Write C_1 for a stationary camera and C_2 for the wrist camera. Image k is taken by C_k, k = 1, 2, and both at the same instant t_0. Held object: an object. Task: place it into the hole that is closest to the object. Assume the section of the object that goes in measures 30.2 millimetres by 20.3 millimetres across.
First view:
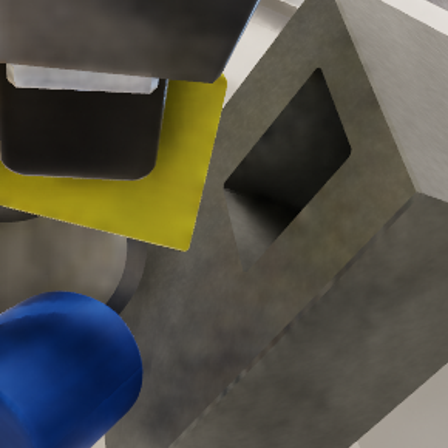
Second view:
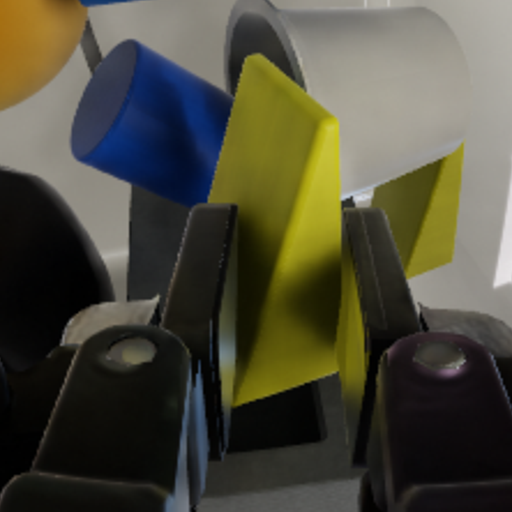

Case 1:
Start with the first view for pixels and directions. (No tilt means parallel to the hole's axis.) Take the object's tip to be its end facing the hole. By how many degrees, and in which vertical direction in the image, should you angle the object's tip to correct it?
12.1° down
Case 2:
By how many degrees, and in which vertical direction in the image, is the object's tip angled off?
12.1° up
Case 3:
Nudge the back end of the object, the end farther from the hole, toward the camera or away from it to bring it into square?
Toward the camera
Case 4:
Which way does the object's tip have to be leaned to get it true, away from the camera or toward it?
Away
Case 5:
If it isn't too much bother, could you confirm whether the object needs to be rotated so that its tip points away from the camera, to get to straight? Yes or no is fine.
Yes
